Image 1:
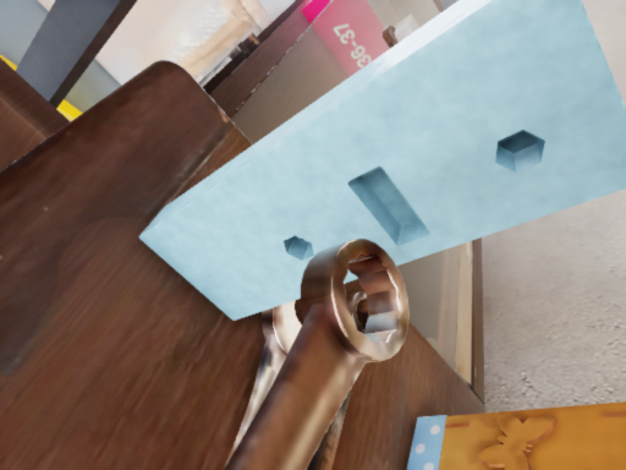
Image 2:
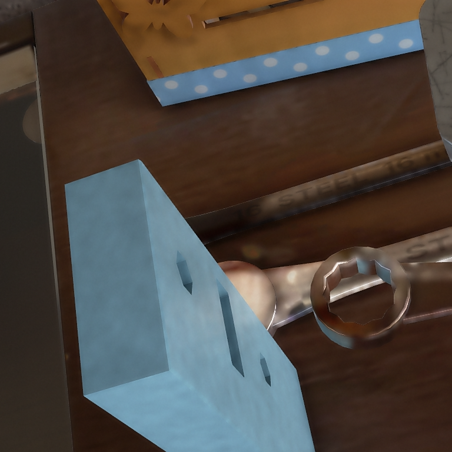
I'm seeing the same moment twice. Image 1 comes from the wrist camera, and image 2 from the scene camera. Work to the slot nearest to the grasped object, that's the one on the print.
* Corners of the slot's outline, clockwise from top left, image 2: (215, 276), (228, 293), (244, 378), (232, 364)
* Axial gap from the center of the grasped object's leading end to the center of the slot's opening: 27 mm
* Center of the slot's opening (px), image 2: (230, 327)
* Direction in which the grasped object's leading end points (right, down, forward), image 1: [0.44, -0.57, 0.70]

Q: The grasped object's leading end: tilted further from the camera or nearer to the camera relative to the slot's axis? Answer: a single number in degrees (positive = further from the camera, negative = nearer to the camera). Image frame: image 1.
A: 2

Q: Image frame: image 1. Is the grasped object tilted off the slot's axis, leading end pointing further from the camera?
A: Yes
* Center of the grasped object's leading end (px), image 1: (377, 264)
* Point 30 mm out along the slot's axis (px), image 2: (322, 299)

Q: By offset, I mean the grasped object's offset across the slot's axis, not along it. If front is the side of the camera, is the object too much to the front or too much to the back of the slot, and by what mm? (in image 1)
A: Too much to the front, 2 mm.
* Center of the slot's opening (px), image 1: (389, 208)
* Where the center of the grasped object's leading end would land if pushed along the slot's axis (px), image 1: (391, 205)

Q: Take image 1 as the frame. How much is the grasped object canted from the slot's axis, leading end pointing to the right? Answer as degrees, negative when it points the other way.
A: 10

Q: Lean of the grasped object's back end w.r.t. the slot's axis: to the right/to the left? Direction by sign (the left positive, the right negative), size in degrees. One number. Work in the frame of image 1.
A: 10
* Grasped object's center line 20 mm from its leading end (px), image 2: (378, 295)
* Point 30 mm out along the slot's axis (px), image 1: (373, 275)
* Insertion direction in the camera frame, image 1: [0.28, -0.65, 0.71]

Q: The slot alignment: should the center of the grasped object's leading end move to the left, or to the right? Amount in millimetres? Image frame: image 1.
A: 0 mm
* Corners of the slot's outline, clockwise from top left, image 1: (346, 182), (380, 165), (431, 234), (397, 246)
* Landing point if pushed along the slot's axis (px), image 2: (229, 328)
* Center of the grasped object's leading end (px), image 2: (311, 303)

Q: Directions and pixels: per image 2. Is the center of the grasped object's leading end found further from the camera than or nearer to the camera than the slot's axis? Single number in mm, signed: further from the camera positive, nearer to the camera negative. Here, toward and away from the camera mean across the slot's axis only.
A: -2

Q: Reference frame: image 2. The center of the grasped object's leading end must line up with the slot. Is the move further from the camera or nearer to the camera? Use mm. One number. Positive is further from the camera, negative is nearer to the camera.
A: 2
